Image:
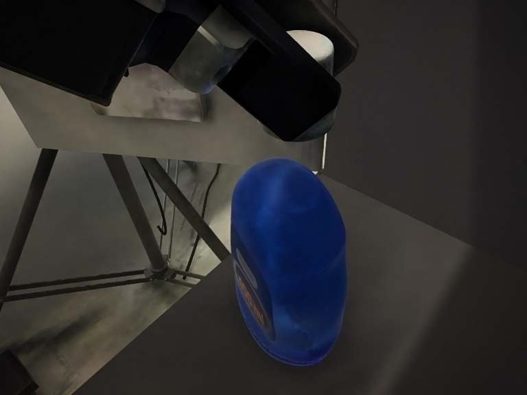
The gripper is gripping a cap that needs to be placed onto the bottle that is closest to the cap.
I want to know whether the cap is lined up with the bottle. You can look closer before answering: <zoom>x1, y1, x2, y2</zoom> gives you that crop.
<zoom>200, 0, 460, 260</zoom>
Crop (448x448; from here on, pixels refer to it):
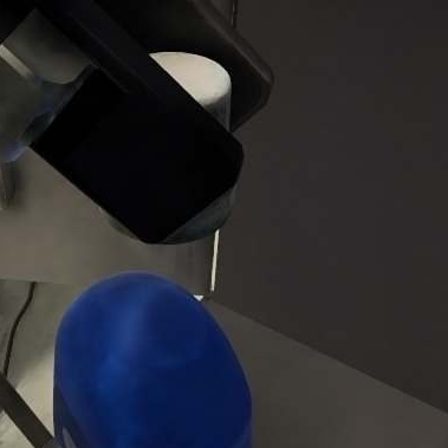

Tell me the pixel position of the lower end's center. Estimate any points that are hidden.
(165, 202)

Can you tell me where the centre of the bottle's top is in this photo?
(142, 299)

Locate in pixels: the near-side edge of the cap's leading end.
(166, 246)

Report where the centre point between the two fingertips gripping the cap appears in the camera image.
(216, 160)

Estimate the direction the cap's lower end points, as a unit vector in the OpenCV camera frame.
[0.02, 0.67, 0.74]

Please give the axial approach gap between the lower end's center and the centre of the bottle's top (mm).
27.0

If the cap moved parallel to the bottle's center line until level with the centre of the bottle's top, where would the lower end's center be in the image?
(163, 307)

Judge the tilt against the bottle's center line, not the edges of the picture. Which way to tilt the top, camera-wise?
Away from the camera.

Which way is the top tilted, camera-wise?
Toward the camera.

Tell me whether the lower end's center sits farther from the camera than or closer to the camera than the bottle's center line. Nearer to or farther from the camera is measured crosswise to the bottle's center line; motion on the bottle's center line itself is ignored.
Closer
